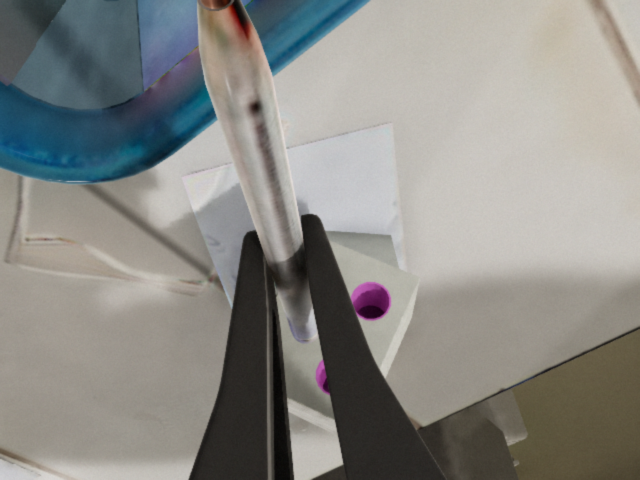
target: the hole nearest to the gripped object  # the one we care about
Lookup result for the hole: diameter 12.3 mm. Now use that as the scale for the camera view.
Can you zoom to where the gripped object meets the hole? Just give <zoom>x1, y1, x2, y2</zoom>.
<zoom>250, 280, 400, 430</zoom>
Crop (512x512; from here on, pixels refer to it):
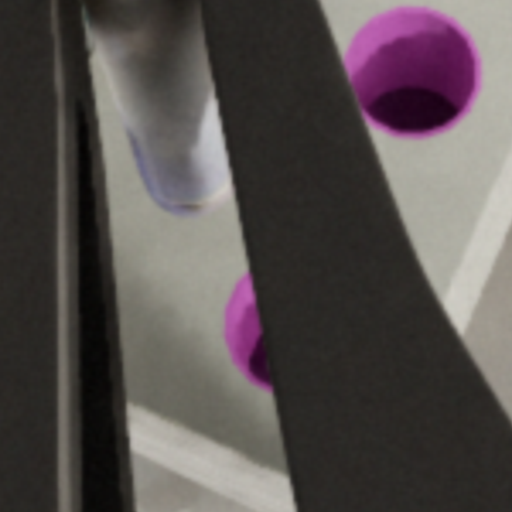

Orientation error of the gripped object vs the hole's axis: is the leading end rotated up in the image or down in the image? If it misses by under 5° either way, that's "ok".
ok

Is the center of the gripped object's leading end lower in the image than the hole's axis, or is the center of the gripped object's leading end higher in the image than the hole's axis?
higher

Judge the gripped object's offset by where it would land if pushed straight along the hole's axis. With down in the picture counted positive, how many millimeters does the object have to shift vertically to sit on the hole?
5.0 mm

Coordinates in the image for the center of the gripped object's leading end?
[190, 169]

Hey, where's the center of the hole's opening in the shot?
[296, 324]

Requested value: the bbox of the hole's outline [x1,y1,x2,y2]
[230, 259, 361, 390]

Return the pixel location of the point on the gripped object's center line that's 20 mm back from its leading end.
[169, 91]

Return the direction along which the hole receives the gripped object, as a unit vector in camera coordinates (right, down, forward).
[0.07, 0.39, 0.92]

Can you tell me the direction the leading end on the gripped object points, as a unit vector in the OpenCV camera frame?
[0.06, 0.41, 0.91]

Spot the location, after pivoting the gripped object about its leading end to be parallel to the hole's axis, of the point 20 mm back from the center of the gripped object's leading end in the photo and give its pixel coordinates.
[164, 95]

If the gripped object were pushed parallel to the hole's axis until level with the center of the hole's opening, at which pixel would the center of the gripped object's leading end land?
[226, 272]
